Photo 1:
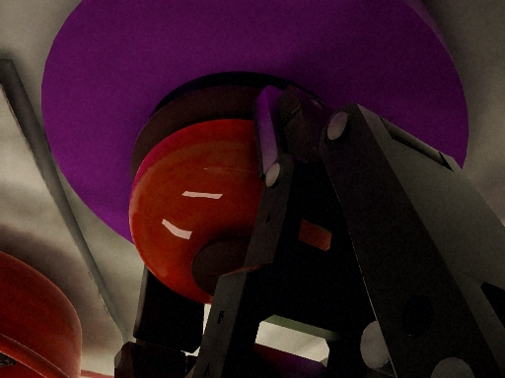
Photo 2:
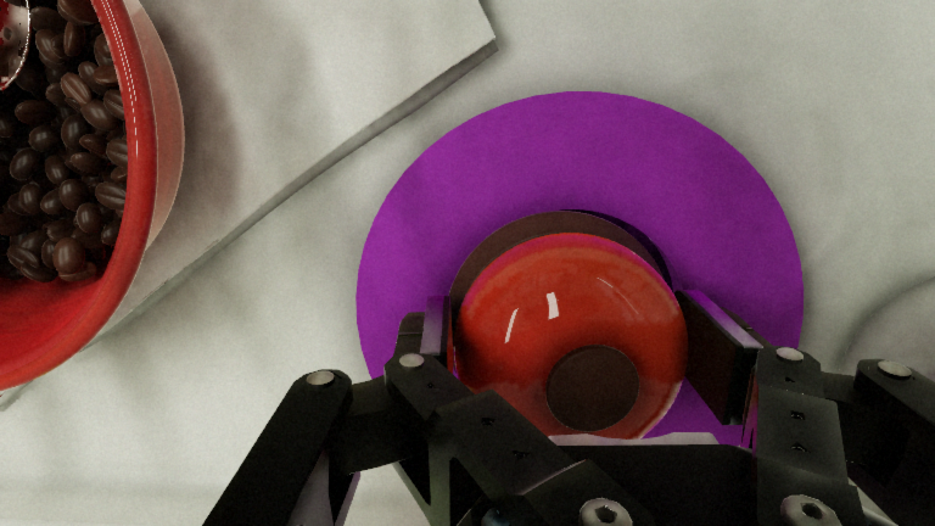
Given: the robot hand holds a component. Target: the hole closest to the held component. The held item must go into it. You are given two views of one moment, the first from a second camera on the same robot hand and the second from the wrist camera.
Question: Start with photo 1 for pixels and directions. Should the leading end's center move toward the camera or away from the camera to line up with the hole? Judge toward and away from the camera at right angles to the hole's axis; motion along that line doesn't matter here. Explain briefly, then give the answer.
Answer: Photo 1: leading end at (235, 179), hole at (247, 164)
Photo 2: leading end at (554, 321), hole at (569, 321)
Let g be the gap along the axis, d the offset away from photo 1's camera, and s the offset to the right in photo 1
s ≈ -3.0 mm
In photo 1 it looks 5.7 mm out along the axis: 0.66 g + 0.75 d + 0.01 s = 5.7
In photo 2 it looks -4.4 mm across the axis (right is positive): -0.98 d + 0.17 s = -4.4
Solving: g = 4.2 mm, d = 4.0 mm
Answer: toward
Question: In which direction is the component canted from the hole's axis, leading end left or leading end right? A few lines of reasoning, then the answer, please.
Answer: Leading end at (235, 179)
30 mm back along its center line: (230, 238)
If it were straight, that would be at (222, 246)
The difference has a component of 7.2 px right
At about 3.35 px/mm, that's 7.2 / 3.35 = 2.1 mm
Its tail end leans asin(2.1 / 30) = 4° that way, so its leading end points left
Answer: left
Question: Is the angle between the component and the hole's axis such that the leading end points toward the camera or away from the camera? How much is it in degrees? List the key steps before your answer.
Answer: If it were straight, the component would be seen about 44° from end-on
It's seen about 36° from end-on
Its tail end leans 44 - 36 = 8° toward the camera, so its leading end points away from the camera
Answer: away, 8 degrees
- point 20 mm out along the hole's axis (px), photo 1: (239, 205)
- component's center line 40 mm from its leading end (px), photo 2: (587, 380)
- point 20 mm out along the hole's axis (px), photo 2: (574, 345)
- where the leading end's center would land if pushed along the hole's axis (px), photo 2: (554, 317)
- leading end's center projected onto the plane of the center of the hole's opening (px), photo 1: (237, 171)
